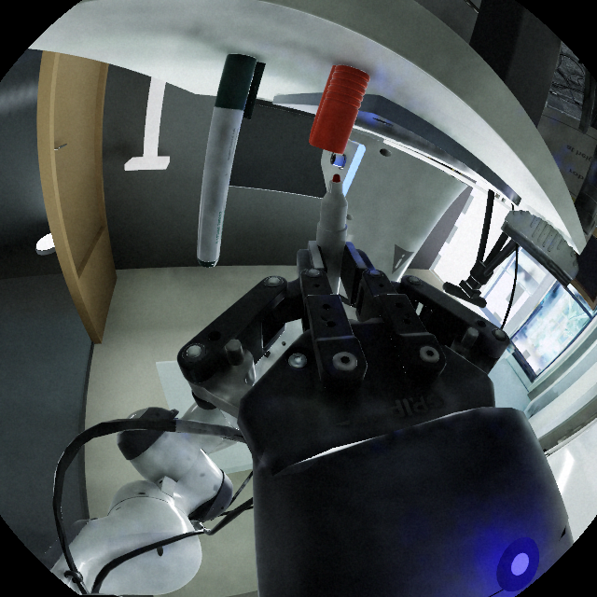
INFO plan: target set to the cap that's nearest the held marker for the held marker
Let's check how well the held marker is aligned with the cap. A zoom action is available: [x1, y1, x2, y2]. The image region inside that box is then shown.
[310, 130, 410, 230]
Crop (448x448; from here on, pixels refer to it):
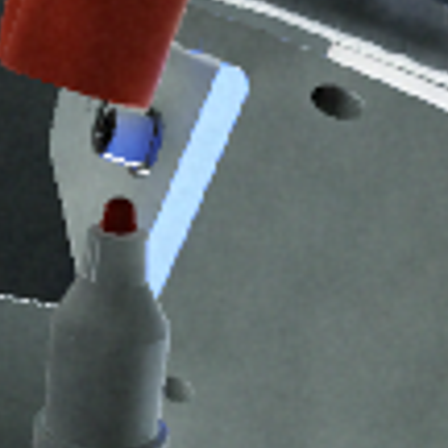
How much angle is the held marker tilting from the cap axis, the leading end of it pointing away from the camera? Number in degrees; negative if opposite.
-5
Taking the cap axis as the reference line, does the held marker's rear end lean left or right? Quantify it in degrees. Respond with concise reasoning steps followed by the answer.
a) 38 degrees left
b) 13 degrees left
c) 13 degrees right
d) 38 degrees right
Leading end at (120, 197)
30 mm back along its center line: (101, 424)
If it were straight, that would be at (46, 421)
The difference has a component of 54.3 px right
At about 7.96 px/mm, that's 54.3 / 7.96 = 6.8 mm
Its rear end leans asin(6.8 / 30) = 13° that way, so its leading end points left
=> c
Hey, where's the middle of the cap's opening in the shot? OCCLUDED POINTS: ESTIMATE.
(75, 84)
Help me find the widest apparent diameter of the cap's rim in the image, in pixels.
136 px
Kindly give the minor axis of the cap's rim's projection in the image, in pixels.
11 px
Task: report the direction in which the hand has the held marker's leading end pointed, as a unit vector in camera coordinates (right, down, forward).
[0.01, -0.72, -0.69]
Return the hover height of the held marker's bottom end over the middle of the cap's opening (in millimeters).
11.7 mm
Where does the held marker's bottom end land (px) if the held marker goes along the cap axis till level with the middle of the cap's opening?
(152, 105)
